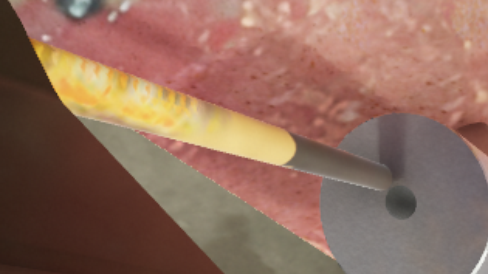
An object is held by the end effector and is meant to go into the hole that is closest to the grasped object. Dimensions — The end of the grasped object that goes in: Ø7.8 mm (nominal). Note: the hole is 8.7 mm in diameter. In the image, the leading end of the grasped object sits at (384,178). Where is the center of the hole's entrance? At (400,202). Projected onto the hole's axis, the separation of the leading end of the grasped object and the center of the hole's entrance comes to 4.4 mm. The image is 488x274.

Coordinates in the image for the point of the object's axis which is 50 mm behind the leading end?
(283,147)
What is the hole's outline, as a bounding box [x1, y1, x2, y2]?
[385, 185, 416, 219]
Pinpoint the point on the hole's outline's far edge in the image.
(386,194)
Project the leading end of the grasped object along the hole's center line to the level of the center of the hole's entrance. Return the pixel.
(390,182)
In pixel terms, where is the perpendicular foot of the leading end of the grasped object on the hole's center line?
(393,198)
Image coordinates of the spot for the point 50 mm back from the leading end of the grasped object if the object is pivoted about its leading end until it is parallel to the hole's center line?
(295,124)
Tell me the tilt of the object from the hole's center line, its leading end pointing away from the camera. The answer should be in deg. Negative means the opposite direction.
-0.5
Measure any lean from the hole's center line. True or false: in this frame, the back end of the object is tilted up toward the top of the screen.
False
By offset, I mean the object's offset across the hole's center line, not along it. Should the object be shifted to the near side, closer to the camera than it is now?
Yes
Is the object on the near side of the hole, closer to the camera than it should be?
No
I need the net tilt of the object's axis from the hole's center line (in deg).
7.0 degrees
